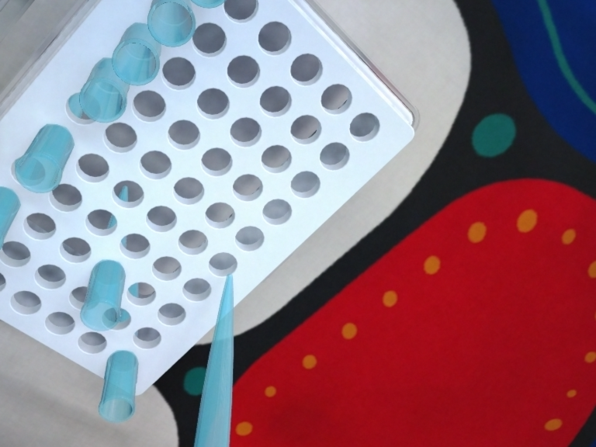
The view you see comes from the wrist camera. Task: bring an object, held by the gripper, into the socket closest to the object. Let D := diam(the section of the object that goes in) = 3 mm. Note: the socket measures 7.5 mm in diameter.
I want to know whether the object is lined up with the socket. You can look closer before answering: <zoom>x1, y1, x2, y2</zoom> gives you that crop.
<zoom>170, 200, 340, 370</zoom>
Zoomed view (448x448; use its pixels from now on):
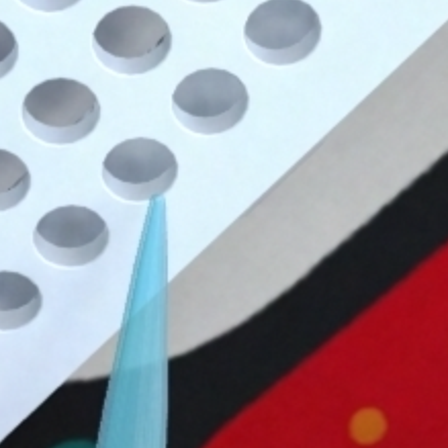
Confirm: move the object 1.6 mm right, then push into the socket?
Not yet. That move goes the wrong way. Swing the object's rear end 8.6° right and 12.2° to the near side, pivoting on its leading end. Shift the object 1.6 mm left. Then slide it straight in.
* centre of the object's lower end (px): (158, 198)
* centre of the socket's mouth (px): (139, 171)
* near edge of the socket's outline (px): (136, 139)
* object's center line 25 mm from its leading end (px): (136, 401)
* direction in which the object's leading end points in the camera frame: [0.00, -0.65, 0.76]
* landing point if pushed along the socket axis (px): (154, 161)
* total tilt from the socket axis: 14.9°
